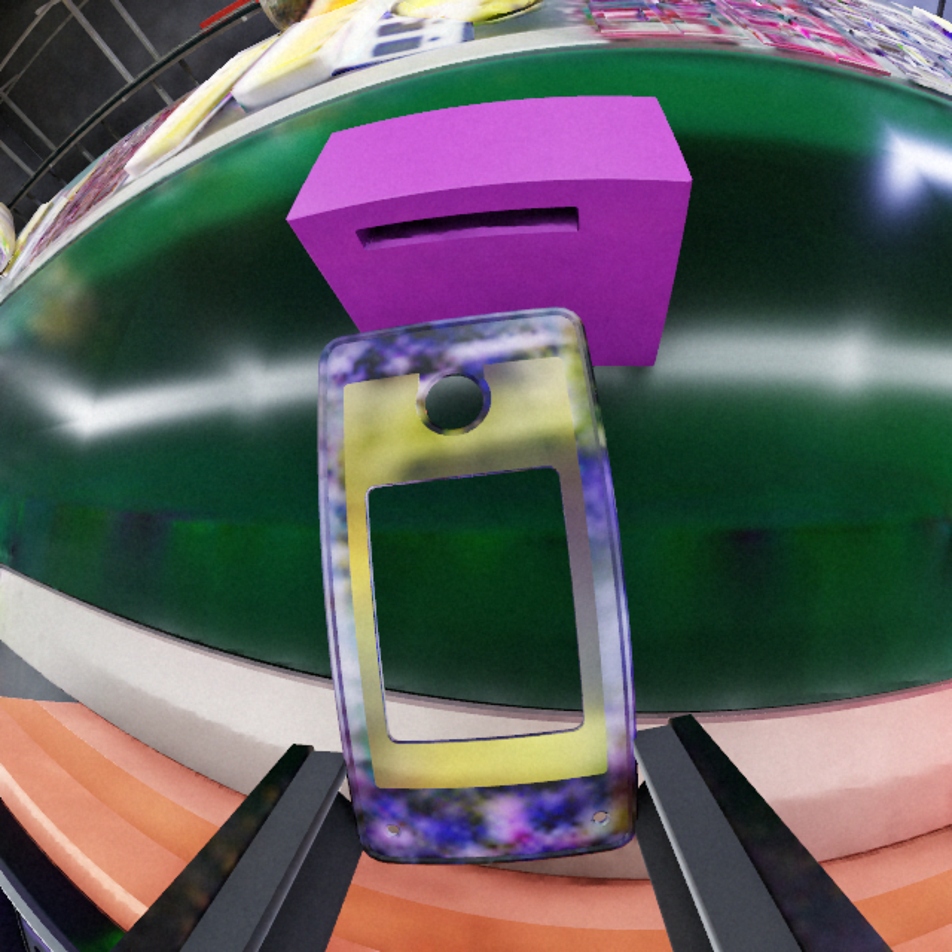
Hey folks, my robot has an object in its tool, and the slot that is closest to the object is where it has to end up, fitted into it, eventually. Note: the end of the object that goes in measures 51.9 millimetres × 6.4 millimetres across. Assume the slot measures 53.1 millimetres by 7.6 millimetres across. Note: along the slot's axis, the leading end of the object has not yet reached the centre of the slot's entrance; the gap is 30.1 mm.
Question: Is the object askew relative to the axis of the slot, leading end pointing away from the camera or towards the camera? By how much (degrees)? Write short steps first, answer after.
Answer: If it were straight, the object would be seen about 53° from end-on
It's seen about 60° from end-on
Its tail end leans 60 - 53 = 7° away from the camera, so its leading end points towards the camera
Answer: towards, 7 degrees
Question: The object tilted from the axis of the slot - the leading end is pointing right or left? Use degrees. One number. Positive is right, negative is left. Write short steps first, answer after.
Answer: Leading end at (448, 325)
50 mm back along its center line: (472, 587)
If it were straight, that would be at (417, 586)
The difference has a component of 57.5 px right
At about 6.05 px/mm, that's 57.5 / 6.05 = 9.5 mm
Its tail end leans asin(9.5 / 50) = 11° that way, so its leading end points left
Answer: -11
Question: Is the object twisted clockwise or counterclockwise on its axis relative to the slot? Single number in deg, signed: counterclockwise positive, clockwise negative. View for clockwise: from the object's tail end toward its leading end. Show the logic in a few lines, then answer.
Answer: Across its leading end, its midline runs from (330, 344) to (571, 312)
Matched to the slot, that would run from (335, 350) to (571, 305)
So it's rolled about 7° clockwise
Answer: -7
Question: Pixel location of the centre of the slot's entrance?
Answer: (464, 226)
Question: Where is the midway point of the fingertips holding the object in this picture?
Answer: (492, 780)
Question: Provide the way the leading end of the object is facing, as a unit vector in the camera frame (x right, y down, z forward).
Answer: [-0.10, -0.97, 0.20]
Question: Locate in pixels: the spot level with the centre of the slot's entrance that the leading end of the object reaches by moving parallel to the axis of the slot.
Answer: (462, 227)
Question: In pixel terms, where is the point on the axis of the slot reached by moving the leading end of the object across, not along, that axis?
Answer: (450, 324)
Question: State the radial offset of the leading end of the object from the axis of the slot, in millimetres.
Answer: 0.5 mm
